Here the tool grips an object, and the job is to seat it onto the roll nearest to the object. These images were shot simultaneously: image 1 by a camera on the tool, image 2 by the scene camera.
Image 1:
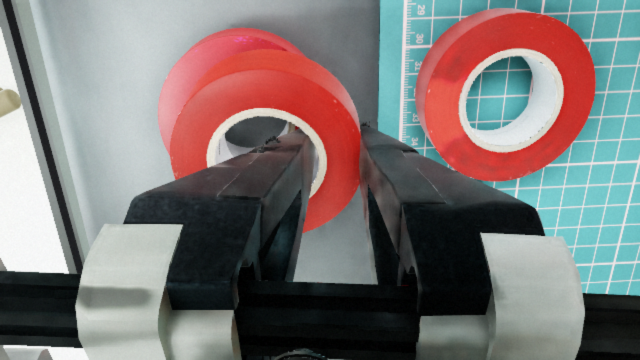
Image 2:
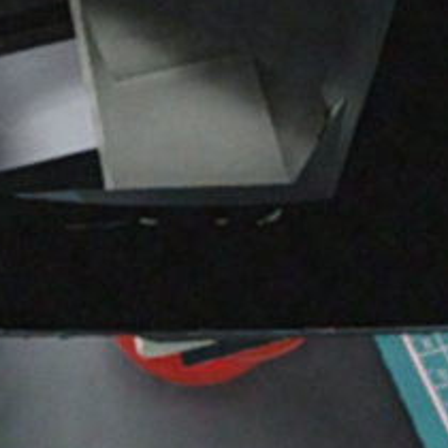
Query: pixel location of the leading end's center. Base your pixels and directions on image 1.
(272, 135)

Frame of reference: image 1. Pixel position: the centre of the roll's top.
(243, 123)

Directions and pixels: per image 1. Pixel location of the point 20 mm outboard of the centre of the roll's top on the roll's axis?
(238, 143)

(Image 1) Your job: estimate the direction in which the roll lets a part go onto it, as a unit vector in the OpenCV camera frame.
[-0.05, -0.41, 0.91]

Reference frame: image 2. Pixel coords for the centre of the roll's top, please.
(195, 269)

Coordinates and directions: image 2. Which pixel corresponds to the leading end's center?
(232, 254)

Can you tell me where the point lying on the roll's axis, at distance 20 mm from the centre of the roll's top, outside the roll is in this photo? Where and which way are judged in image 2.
(196, 236)

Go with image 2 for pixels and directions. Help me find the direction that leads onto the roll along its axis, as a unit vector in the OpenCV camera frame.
[-0.02, 0.49, 0.87]

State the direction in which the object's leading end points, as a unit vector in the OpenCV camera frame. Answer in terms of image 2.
[-0.01, 0.36, 0.93]

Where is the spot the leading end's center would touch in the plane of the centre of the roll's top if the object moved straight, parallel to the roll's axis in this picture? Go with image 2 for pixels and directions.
(230, 266)

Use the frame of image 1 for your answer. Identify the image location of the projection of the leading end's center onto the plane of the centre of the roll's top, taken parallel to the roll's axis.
(273, 127)

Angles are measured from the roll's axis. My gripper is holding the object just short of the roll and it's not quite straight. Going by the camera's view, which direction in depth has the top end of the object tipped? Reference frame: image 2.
Toward the camera

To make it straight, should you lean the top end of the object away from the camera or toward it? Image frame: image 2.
away

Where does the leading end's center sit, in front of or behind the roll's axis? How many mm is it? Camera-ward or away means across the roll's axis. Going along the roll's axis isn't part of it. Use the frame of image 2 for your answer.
2 mm behind

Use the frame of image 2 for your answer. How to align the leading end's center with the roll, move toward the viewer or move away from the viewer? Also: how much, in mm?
2 mm toward

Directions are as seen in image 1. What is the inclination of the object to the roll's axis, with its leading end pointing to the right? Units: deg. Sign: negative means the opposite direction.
0

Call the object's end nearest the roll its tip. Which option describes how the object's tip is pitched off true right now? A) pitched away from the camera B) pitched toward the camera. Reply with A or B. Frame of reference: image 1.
B

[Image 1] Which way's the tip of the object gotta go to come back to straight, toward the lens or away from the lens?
Away
